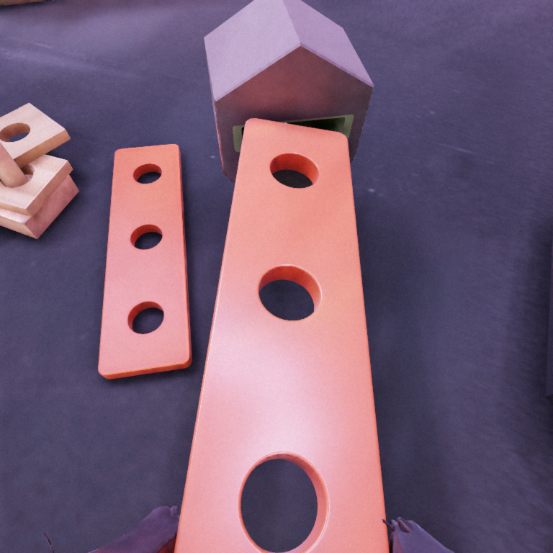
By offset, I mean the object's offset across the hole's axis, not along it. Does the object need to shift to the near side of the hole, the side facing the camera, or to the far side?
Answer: far
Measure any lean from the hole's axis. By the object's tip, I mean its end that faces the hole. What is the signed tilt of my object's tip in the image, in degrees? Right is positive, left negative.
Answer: 12°
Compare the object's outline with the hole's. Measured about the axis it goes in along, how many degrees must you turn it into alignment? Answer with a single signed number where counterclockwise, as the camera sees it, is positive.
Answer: +7 degrees
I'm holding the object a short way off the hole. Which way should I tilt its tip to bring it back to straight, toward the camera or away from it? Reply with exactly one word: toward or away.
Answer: toward
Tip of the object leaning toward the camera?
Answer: No
